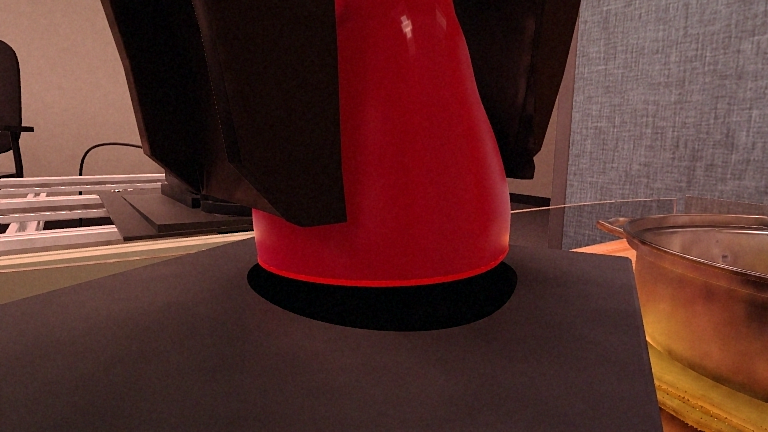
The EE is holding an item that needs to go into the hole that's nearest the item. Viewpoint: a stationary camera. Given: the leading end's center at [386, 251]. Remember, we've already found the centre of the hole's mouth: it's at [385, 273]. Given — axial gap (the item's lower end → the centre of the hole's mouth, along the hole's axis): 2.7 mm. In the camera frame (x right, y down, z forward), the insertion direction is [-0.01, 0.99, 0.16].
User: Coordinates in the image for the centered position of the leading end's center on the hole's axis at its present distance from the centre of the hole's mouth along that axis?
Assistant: [386, 256]
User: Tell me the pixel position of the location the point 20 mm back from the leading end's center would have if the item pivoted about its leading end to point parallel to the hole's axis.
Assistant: [388, 124]
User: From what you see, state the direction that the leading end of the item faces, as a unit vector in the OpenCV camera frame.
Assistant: [0.04, 0.99, 0.11]
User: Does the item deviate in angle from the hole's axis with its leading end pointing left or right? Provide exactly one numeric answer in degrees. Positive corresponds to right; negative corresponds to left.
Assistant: 3
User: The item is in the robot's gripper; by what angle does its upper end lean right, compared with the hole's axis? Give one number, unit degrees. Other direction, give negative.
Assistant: -3
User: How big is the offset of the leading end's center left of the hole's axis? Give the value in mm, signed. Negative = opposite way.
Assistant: 0.0
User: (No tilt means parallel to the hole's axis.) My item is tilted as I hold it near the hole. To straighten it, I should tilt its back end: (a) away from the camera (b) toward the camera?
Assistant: b
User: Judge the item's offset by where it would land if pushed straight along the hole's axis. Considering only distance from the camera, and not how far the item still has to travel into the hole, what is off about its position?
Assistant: It is too far from the camera
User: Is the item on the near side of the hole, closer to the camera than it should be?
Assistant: No
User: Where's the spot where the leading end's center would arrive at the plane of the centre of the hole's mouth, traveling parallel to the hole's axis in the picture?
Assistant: [386, 268]
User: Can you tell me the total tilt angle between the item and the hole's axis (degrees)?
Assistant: 4
